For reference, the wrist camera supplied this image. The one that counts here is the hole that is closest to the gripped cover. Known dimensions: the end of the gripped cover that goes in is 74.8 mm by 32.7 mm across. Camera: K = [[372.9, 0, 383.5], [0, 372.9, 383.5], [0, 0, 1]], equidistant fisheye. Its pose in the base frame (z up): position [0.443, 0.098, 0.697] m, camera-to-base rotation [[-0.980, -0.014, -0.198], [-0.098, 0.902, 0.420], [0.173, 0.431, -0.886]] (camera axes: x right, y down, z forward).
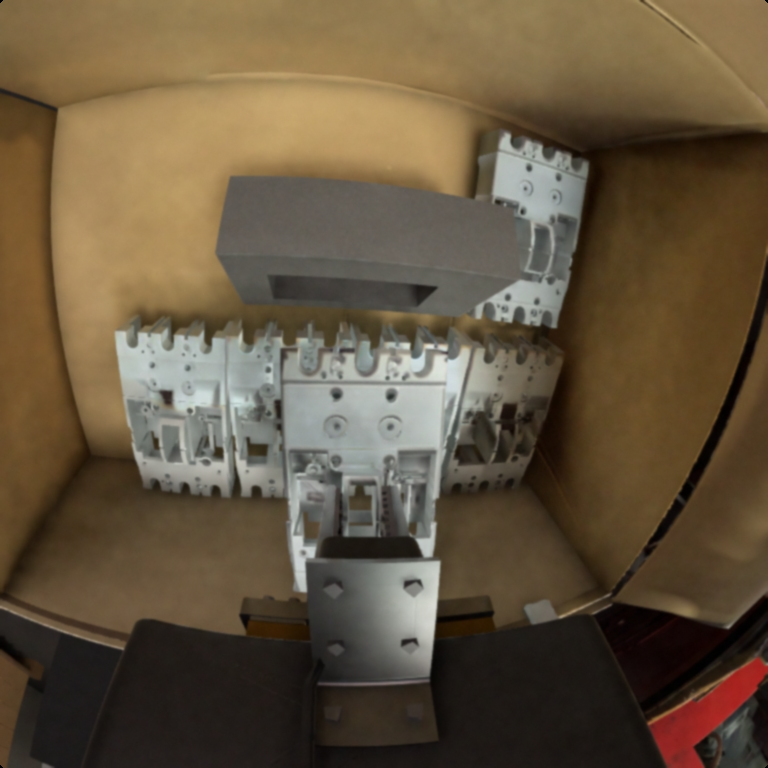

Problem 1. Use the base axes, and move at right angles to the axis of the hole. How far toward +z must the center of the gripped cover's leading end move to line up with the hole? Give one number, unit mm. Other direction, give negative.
1.3
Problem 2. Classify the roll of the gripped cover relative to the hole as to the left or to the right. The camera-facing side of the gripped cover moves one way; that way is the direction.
left
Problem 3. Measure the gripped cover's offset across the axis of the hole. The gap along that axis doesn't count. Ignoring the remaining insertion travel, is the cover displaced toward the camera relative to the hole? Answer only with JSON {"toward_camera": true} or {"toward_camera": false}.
{"toward_camera": false}
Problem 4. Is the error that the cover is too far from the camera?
Yes
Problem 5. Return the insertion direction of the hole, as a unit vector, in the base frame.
[-0.02, -0.87, -0.49]
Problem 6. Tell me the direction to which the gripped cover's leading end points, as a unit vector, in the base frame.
[0.01, -0.95, -0.31]
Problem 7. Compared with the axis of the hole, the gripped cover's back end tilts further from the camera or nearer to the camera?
further
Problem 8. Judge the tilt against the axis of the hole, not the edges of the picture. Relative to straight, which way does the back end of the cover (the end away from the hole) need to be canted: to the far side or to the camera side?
Camera side
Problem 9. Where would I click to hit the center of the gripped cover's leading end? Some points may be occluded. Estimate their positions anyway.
[363, 347]
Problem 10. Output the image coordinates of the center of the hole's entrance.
[350, 291]
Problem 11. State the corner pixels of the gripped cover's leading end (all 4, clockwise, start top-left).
[280, 347], [292, 345], [433, 348], [448, 351]
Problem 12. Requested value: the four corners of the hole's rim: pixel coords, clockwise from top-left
[266, 274], [439, 286], [417, 307], [273, 298]
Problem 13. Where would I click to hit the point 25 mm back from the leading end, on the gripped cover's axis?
[362, 399]
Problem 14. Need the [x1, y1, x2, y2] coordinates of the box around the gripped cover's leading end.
[280, 345, 448, 351]
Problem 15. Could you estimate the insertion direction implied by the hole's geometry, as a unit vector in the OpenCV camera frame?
[0.02, -1.00, 0.08]
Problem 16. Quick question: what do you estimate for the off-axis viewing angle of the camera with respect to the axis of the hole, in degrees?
72
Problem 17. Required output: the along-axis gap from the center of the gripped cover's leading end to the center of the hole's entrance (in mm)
27.5
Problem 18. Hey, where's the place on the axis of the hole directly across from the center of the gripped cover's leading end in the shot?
[348, 346]
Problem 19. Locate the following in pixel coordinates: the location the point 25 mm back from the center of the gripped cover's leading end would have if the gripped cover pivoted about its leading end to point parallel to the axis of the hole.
[362, 399]
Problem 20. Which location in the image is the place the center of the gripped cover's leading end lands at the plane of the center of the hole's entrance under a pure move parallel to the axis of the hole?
[365, 293]
